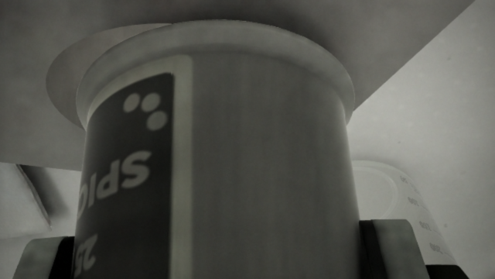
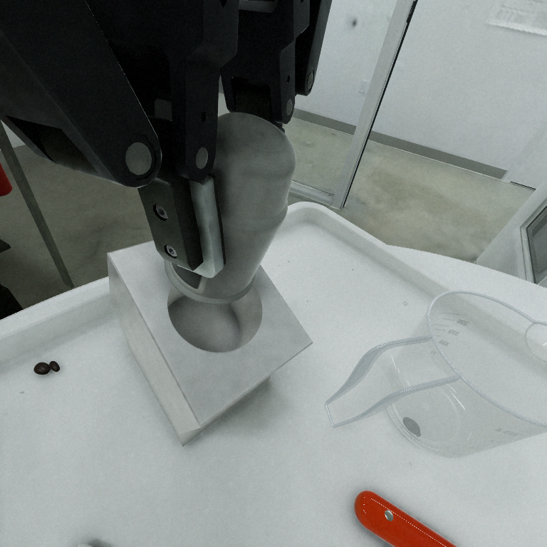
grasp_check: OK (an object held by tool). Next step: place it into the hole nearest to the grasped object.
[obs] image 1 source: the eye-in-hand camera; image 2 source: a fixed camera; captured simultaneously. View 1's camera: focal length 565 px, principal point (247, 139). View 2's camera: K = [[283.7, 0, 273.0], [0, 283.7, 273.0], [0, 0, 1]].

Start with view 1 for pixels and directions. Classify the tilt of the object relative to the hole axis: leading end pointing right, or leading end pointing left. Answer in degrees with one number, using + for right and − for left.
-1
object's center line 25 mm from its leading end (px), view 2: (223, 233)
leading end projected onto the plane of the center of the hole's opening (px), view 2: (207, 275)

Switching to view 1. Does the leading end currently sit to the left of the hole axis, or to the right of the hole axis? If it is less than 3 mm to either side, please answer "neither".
right

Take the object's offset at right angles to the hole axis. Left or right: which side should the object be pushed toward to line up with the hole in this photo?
left
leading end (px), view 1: (217, 104)
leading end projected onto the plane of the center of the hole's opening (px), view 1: (217, 57)
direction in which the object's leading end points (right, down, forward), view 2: [-0.36, 0.55, 0.76]

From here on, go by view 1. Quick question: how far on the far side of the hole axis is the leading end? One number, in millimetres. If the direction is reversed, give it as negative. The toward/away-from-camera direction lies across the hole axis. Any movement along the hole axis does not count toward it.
-15.2
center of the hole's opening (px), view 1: (175, 100)
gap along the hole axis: 9.3 mm
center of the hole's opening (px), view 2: (218, 304)
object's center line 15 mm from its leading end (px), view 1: (218, 186)
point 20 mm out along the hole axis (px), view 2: (229, 286)
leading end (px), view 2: (211, 266)

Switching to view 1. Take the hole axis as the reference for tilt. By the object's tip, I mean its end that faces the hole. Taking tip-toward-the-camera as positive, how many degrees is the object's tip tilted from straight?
-5 degrees

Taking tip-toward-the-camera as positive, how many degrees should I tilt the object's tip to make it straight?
5 degrees

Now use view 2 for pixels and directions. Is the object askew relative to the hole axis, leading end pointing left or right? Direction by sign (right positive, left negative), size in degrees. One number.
4

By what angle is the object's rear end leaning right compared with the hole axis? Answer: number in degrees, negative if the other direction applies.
-4
